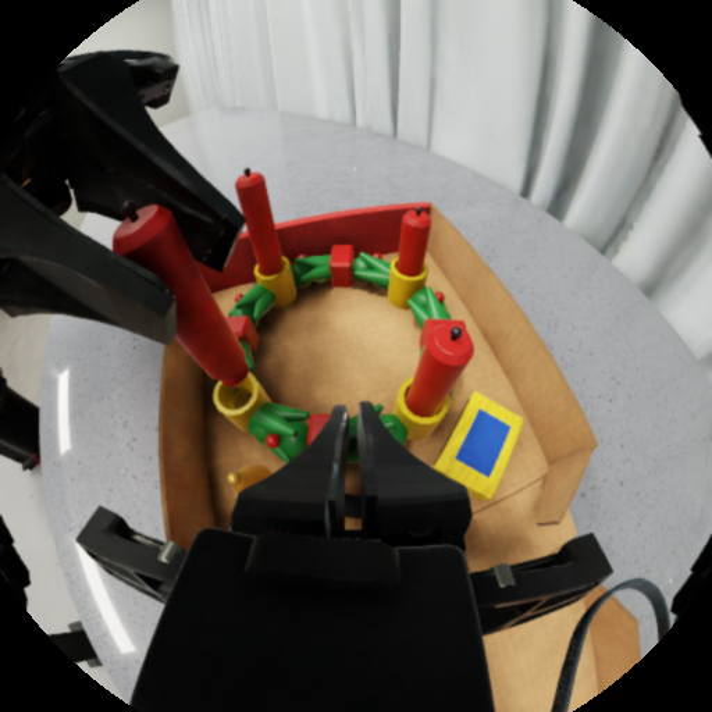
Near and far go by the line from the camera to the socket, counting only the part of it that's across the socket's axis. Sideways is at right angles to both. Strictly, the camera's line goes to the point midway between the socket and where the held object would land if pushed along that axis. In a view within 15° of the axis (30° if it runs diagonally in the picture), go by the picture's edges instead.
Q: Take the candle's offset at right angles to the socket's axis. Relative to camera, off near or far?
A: Near
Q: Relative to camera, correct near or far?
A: Far
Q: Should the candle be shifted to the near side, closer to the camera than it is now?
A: No
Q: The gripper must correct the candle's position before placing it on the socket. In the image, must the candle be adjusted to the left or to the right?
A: To the left
